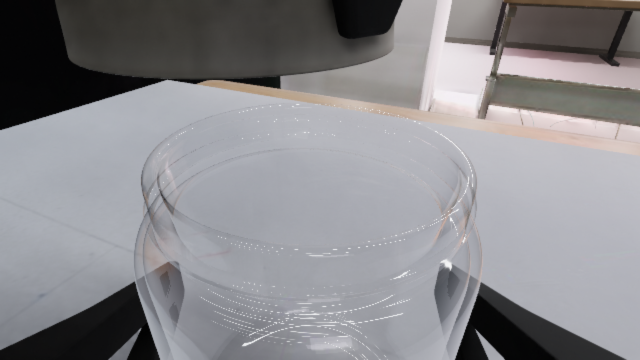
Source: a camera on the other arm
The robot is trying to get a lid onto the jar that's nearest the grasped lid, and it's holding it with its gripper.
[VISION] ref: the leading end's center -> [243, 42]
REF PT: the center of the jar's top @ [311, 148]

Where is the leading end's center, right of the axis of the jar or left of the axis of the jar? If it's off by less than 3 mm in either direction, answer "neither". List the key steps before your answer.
Leading end at [243, 42], jar at [311, 148]
Gap along the axis ≈ 18.0 mm
Pushed straight on, it lands at [248, 104]
Its miss has a component of 60.6 px left
Scale that way ≈ 3.72 px/mm
Offset = 60.6 / 3.72 = 16.3 mm
=> Left
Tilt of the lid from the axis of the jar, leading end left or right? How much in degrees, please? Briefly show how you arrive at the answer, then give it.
Leading end at [243, 42]
10 mm back along its center line: [239, 3]
If it were straight, that would be at [240, 3]
The difference has a component of 0.9 px left
At about 3.79 px/mm, that's 0.9 / 3.79 = 0.2 mm
Its tail end leans asin(0.2 / 10) = 1° that way, so its leading end points right
=> Right, 1 degree
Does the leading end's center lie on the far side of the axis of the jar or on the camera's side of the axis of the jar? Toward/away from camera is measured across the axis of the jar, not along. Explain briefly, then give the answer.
Leading end at [243, 42], jar at [311, 148]
Gap along the axis ≈ 18.0 mm
Pushed straight on, it lands at [248, 104]
Its miss has a component of 44.1 px away from the camera
Scale that way ≈ 1.32 px/mm
Offset = 44.1 / 1.32 = 33.4 mm
=> Far side
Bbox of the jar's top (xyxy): [142, 100, 479, 254]
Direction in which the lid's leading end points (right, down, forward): [0.00, 0.87, 0.50]
